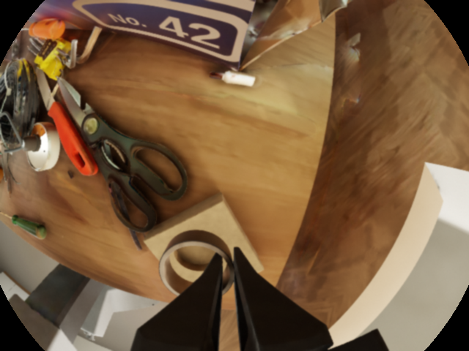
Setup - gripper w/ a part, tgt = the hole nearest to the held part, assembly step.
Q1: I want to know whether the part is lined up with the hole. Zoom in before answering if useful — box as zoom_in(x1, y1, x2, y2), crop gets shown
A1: zoom_in(130, 170, 290, 330)
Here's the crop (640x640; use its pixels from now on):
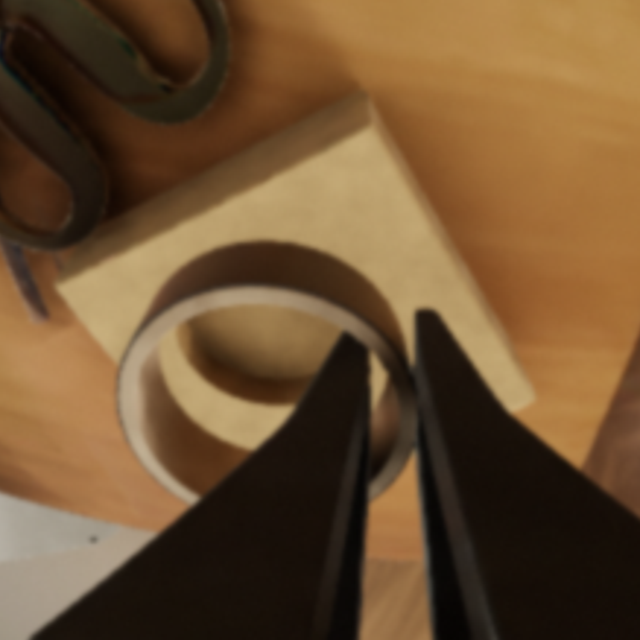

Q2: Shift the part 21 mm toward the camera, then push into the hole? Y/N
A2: No. That move goes the wrong way. Swing the part's tail end 8 degrees away from the camera, pivoting on its leading end. Move the part 21 mm away from the camera. Then push it straight in.
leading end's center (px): [272, 362]
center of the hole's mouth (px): [272, 332]
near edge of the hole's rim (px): [279, 247]
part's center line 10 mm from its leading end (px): [269, 393]
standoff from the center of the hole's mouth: 38 mm
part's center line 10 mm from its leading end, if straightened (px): [270, 400]
